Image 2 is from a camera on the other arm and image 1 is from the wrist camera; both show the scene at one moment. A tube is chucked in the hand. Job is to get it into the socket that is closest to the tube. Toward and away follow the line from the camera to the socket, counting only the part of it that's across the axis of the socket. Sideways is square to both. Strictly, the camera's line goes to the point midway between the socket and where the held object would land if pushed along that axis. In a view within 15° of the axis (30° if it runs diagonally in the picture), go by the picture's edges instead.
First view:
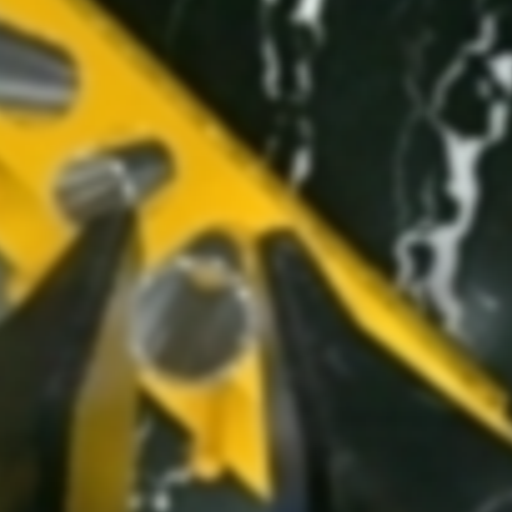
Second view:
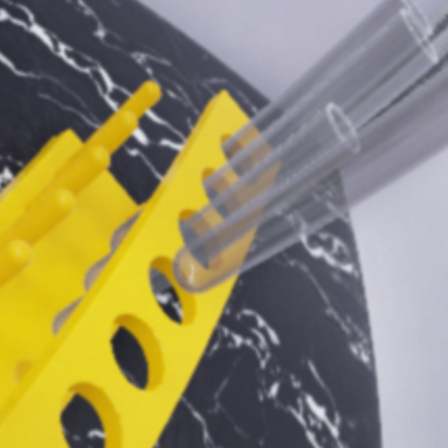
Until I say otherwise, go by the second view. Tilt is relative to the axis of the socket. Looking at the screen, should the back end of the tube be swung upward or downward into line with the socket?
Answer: upward

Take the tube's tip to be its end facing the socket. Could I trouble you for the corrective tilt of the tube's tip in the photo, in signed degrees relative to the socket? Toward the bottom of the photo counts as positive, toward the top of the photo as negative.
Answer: +3.6°

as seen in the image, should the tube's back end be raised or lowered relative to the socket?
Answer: it should be raised.

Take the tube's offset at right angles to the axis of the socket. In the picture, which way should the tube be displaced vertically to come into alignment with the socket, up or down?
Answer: Down

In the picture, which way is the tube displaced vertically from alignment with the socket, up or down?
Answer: Up

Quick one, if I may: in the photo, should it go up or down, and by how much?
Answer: Down, 2 mm

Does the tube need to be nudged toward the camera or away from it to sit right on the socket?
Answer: Toward it

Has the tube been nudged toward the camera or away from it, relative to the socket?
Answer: Away from it

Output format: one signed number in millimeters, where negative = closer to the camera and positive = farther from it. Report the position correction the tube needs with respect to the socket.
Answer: -3

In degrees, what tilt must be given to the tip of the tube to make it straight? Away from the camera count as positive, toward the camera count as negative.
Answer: +2.9°

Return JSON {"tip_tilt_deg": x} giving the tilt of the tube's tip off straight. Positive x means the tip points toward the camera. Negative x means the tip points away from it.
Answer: {"tip_tilt_deg": 2.9}

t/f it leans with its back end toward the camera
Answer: false
